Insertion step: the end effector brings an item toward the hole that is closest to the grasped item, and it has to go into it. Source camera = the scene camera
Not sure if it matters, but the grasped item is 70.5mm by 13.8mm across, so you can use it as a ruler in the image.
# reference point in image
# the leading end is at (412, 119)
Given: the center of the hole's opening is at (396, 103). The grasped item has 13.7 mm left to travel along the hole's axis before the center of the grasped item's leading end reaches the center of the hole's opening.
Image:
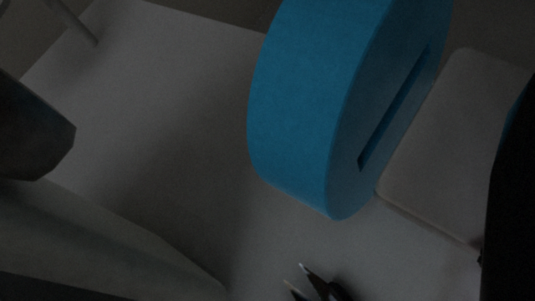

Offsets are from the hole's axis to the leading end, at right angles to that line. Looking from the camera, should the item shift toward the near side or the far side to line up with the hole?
Far side
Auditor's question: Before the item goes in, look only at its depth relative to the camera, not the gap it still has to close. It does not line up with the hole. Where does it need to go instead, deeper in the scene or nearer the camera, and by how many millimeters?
Deeper in the scene, 20.7 mm
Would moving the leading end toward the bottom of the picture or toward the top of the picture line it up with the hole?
Up
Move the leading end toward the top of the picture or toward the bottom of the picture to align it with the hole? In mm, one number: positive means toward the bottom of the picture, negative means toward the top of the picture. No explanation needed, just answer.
-3.9
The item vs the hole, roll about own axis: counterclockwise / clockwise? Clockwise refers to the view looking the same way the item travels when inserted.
Counterclockwise
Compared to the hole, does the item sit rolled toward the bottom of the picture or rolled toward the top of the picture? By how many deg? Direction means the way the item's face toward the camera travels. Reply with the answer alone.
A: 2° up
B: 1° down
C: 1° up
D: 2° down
D
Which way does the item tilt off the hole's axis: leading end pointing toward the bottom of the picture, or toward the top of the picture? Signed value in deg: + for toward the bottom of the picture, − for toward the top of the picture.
-5
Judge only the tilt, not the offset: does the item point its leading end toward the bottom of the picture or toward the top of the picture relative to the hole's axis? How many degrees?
Up, 5°
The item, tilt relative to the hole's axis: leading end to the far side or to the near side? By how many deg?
Near side, 9°
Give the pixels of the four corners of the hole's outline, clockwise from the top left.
(431, 35), (429, 56), (359, 173), (356, 159)
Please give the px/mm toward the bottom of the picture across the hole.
2.2
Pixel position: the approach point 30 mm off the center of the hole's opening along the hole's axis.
(464, 127)
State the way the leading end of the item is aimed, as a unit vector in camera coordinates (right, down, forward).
[-0.82, -0.47, 0.34]
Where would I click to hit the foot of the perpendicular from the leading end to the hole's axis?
(425, 113)
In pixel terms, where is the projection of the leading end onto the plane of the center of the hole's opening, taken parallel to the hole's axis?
(380, 107)
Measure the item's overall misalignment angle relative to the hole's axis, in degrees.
10°
